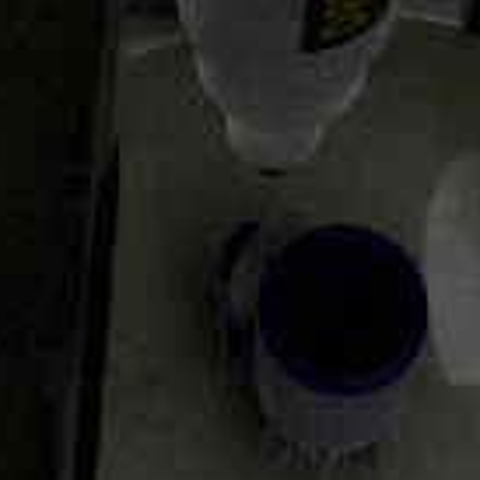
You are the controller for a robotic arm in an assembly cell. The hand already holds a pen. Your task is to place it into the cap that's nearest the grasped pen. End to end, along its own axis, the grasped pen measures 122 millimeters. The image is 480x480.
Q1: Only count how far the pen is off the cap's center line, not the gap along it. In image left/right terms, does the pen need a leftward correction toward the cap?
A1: No
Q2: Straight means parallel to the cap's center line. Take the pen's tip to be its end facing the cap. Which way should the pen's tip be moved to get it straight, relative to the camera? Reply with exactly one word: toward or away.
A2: away
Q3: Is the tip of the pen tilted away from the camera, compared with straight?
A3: No
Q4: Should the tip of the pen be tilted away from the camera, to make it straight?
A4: Yes
